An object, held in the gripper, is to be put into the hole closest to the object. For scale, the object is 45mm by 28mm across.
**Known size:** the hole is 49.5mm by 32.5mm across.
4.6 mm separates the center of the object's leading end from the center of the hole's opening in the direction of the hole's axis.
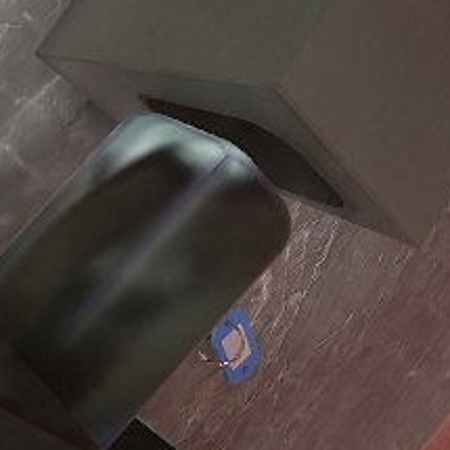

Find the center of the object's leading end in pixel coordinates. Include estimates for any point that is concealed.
(218, 152)
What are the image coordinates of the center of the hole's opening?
(234, 148)
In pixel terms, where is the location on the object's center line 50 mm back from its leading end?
(53, 334)
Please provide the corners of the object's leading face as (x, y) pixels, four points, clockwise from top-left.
(151, 104), (242, 139), (303, 214), (203, 161)
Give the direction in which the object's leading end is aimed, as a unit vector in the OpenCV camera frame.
[0.67, -0.74, 0.03]
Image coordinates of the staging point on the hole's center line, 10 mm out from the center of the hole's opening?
(209, 185)
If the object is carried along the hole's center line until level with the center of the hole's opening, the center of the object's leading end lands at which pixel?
(230, 134)
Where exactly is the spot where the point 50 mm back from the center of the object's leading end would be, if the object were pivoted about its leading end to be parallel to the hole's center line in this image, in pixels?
(81, 358)
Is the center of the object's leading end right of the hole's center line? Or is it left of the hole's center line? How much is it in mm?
Left, 2 mm
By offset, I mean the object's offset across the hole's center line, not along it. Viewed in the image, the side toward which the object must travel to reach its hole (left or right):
Right
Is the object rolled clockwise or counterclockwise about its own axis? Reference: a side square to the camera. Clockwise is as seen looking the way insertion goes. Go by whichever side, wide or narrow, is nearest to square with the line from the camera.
Clockwise
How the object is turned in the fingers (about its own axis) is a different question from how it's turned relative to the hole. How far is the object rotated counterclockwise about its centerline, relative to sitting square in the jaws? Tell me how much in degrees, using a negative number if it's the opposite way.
-2
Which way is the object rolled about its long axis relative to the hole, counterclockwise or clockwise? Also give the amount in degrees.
Counterclockwise, 4°
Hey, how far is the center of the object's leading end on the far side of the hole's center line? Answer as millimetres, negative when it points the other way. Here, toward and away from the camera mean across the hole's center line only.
-9
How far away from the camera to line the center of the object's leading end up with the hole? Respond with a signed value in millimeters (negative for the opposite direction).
9
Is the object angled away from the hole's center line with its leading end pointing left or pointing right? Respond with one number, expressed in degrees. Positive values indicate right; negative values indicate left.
9
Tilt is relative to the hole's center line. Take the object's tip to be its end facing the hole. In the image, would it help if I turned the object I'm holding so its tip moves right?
No
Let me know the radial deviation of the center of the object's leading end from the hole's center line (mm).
9 mm
